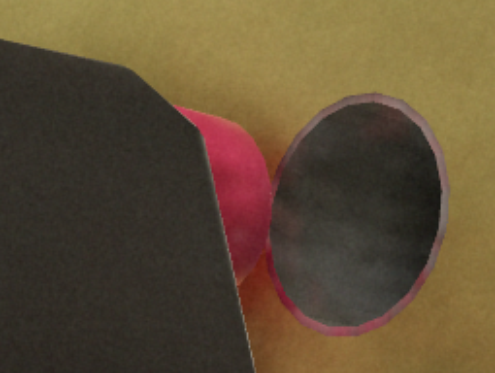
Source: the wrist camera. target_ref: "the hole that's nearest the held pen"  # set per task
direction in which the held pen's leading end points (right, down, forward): [0.84, 0.05, 0.54]
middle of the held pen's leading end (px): (232, 206)
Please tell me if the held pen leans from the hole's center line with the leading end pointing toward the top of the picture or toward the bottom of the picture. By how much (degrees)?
up, 8°
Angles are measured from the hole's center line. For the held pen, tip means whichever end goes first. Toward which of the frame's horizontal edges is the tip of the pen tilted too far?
Toward the top edge
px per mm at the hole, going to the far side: 16.6
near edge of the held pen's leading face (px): (293, 222)
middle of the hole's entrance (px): (351, 213)
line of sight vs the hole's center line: 45°
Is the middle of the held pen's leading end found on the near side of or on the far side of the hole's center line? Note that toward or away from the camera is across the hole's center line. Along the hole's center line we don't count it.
far side
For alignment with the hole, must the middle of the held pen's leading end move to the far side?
no
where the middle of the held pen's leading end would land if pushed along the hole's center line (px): (251, 211)
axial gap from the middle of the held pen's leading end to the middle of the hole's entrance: 1.2 mm
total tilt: 8°
